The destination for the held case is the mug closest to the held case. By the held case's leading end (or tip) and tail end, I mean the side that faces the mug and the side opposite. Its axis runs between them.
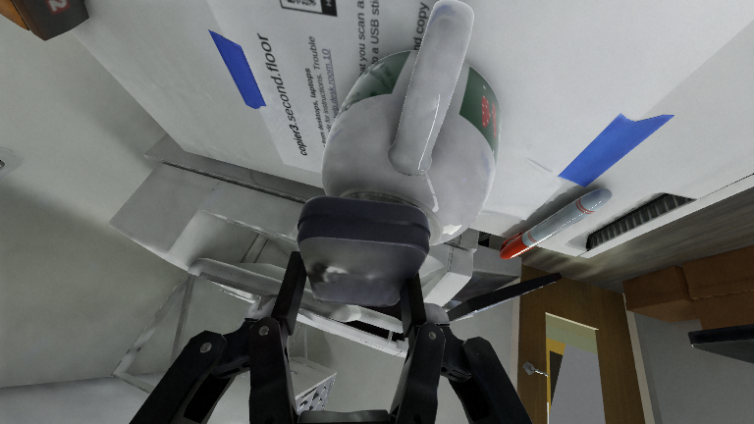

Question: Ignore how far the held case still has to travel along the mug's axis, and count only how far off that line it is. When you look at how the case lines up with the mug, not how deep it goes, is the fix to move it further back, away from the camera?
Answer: No

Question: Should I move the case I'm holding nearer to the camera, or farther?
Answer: I should move it nearer.

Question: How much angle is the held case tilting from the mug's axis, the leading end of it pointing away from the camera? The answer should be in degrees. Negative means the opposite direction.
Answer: 9

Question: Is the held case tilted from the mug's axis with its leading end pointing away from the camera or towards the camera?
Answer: away

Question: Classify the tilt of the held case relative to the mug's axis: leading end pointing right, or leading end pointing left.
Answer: left

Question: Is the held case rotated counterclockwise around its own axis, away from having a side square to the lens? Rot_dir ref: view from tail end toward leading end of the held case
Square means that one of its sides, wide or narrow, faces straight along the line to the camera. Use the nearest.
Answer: no
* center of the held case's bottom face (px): (361, 248)
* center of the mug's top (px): (386, 224)
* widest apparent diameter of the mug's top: 109 px
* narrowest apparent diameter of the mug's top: 50 px
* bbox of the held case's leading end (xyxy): [301, 191, 435, 280]
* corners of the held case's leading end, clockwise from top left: (301, 191), (435, 203), (395, 280), (317, 275)
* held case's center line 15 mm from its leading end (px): (360, 272)
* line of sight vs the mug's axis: 63°
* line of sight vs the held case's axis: 63°
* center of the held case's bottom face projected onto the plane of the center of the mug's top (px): (371, 222)
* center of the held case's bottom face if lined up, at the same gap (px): (377, 251)
